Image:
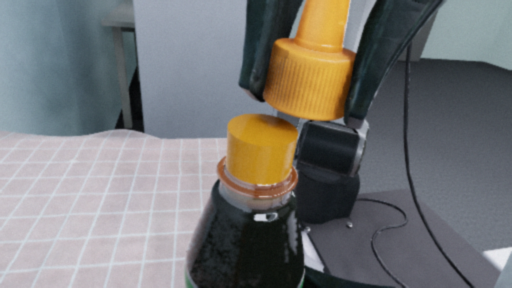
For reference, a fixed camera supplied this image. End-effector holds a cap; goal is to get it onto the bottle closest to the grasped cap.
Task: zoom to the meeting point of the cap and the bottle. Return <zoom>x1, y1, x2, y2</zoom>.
<zoom>160, 0, 370, 210</zoom>
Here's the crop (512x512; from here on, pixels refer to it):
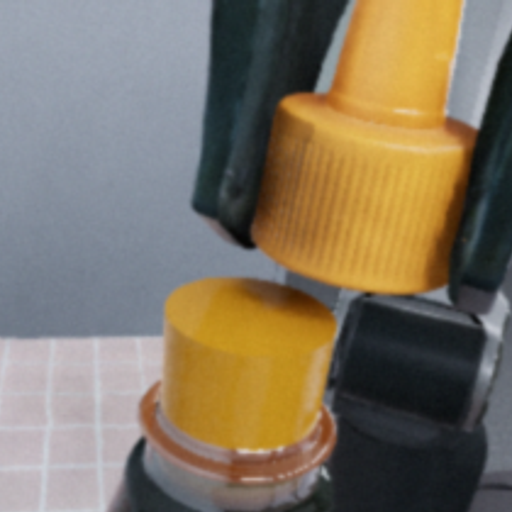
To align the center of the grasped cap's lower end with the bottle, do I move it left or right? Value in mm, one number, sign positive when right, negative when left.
-13.3
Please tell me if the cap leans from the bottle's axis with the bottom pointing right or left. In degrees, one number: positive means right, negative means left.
-2
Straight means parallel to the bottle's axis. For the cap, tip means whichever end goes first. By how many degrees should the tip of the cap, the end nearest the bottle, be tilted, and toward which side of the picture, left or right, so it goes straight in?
2° to the right
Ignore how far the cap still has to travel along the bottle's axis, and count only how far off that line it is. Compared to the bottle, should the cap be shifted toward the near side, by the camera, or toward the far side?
Toward the near side, 10.4 mm.
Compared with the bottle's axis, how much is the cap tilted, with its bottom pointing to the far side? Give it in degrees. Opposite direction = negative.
0
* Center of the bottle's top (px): x=251, y=312
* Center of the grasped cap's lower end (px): x=352, y=249
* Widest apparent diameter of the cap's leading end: 212 px
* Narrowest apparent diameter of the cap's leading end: 73 px
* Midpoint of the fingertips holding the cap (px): x=341, y=256
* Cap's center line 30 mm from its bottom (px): x=402, y=38
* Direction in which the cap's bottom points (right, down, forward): [-0.14, 0.86, 0.49]
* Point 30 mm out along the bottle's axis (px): x=279, y=101
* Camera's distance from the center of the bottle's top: 10.7 cm
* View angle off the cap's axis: 70°
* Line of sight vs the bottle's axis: 63°
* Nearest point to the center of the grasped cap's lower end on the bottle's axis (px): x=258, y=260
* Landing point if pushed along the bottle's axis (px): x=342, y=297
